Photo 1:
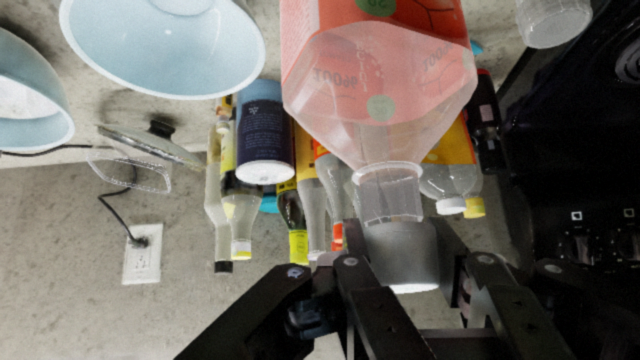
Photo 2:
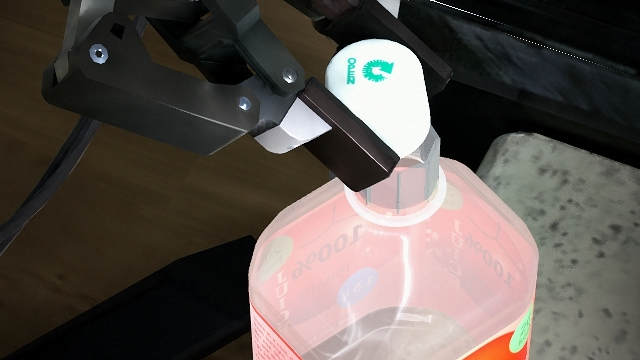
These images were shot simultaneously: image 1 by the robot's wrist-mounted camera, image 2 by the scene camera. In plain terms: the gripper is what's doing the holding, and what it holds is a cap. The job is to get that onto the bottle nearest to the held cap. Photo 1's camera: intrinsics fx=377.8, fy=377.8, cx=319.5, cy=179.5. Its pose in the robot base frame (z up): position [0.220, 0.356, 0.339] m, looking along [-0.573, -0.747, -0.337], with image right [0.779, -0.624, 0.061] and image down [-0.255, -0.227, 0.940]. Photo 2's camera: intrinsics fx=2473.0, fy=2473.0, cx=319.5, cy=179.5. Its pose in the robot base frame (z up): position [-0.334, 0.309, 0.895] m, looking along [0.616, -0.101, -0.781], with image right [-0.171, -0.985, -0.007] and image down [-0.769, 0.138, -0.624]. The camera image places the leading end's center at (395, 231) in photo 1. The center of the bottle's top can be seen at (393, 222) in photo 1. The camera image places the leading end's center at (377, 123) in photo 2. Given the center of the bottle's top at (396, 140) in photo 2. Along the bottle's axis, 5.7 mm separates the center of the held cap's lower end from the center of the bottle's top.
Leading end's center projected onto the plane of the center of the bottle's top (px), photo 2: (377, 134)
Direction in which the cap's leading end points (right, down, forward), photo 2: [0.07, 0.63, 0.78]

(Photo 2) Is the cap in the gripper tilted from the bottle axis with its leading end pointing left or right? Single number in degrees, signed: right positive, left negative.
4

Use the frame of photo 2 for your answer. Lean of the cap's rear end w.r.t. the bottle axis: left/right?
Left
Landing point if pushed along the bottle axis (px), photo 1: (394, 218)
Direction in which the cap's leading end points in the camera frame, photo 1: [-0.03, -0.92, 0.39]
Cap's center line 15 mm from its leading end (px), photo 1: (399, 267)

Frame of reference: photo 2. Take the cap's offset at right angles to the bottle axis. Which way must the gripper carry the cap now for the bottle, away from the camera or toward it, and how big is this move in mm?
Toward the camera, 2.2 mm.

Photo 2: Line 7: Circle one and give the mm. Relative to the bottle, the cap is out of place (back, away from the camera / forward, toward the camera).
Back, away from the camera, 2.2 mm
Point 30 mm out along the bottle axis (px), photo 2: (398, 77)
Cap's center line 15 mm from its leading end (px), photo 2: (375, 91)
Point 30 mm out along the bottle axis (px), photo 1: (402, 292)

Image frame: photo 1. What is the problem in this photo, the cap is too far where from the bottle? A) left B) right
B
